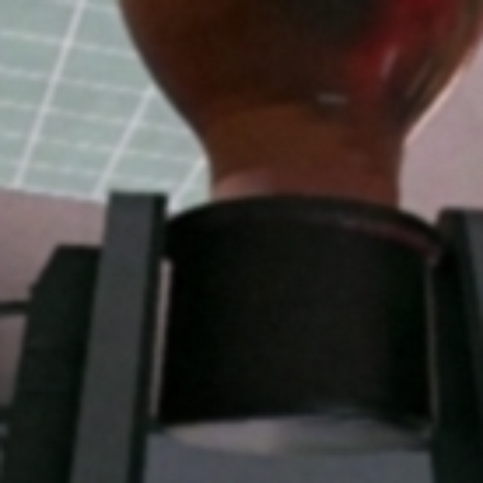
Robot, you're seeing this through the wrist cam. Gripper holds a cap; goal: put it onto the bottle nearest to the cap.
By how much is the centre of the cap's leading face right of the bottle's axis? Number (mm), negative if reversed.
-1
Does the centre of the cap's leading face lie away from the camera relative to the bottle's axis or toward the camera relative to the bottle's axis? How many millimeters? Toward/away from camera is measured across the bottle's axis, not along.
Toward, 15 mm
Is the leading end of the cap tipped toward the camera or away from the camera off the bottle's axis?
Toward
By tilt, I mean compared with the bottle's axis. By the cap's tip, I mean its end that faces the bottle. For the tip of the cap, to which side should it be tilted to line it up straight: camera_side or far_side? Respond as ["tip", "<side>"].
["tip", "far_side"]
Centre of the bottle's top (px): (304, 201)
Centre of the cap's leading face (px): (300, 238)
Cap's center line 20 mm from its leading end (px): (296, 429)
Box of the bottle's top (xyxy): [207, 164, 399, 232]
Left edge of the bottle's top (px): (207, 199)
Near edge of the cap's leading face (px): (300, 192)
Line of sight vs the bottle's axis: 71°
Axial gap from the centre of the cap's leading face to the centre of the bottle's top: 10 mm
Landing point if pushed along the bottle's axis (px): (301, 159)
